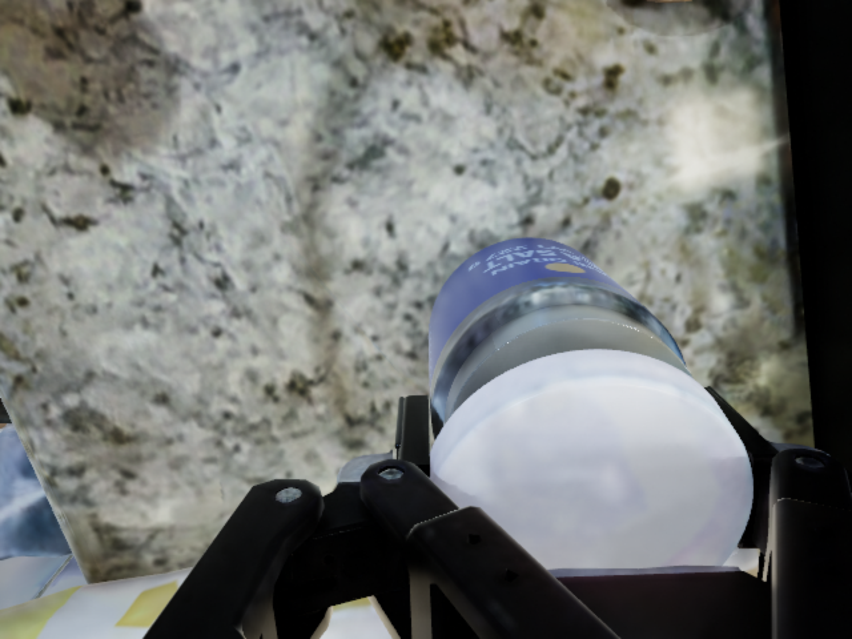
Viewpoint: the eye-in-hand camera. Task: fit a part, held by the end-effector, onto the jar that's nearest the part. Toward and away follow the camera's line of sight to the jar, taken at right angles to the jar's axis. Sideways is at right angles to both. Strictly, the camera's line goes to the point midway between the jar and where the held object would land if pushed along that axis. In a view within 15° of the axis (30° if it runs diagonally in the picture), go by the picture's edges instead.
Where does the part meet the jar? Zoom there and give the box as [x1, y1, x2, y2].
[412, 199, 852, 639]
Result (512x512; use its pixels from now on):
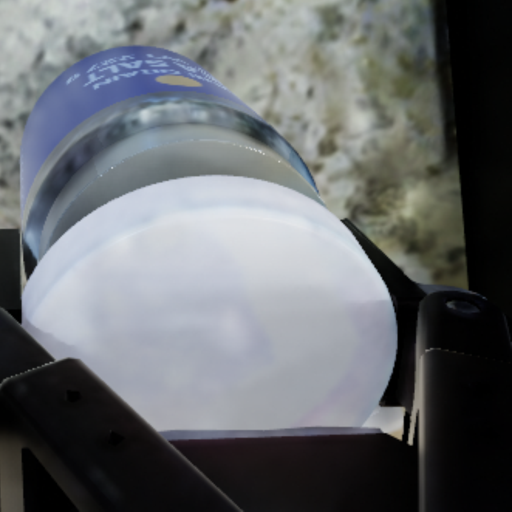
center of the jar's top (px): [190, 283]
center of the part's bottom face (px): [191, 331]
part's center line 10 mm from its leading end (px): [204, 369]
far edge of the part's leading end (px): [250, 448]
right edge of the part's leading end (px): [368, 265]
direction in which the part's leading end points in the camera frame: [-0.01, -0.43, 0.91]
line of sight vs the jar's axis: 30 deg
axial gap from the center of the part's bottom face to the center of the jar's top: 8 mm
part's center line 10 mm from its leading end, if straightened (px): [205, 362]
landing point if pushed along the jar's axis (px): [182, 309]
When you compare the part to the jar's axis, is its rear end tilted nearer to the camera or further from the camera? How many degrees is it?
further, 8 deg
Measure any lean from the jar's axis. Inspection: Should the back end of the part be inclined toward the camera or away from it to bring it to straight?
The back end should be inclined 8° toward the camera.
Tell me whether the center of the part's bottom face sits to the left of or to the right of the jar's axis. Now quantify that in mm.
left, 4 mm
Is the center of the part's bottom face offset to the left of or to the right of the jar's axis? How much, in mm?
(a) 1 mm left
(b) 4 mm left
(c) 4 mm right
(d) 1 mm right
b
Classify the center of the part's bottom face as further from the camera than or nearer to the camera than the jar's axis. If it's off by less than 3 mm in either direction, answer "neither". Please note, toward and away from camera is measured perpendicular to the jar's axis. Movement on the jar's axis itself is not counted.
further
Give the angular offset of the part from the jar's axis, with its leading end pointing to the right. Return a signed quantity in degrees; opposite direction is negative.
4
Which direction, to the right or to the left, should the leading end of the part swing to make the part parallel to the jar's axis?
left
